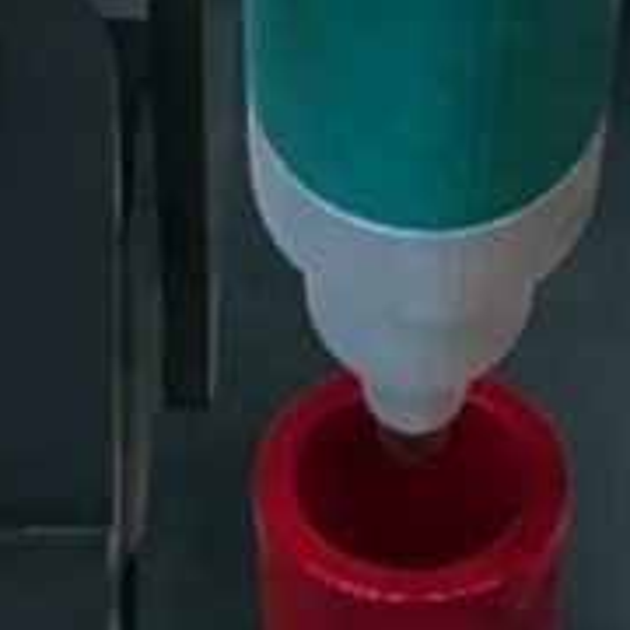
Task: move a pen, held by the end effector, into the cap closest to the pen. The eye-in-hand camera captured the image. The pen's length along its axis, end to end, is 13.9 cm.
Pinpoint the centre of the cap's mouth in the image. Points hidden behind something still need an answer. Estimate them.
(411, 475)
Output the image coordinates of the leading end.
(412, 437)
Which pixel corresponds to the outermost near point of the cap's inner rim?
(410, 568)
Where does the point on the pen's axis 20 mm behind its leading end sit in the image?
(419, 286)
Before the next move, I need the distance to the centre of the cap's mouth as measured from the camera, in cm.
22.9 cm
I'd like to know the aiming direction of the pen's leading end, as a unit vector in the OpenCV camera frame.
[0.00, 0.44, 0.90]
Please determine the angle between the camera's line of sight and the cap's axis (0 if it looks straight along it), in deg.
40
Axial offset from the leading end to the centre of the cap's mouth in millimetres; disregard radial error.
1.9 mm
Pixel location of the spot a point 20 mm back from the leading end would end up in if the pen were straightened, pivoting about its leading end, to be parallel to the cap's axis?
(414, 177)
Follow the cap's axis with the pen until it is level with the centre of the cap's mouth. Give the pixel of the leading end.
(412, 460)
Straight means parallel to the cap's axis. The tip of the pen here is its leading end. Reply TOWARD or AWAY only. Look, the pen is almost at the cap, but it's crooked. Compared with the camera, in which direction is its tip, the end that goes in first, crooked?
AWAY
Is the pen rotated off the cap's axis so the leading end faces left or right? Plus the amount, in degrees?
1 degree left
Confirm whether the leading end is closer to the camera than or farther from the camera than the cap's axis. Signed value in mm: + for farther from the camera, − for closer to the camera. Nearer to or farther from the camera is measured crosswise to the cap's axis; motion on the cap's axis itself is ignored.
1.0
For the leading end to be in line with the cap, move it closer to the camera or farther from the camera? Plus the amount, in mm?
1.0 mm closer
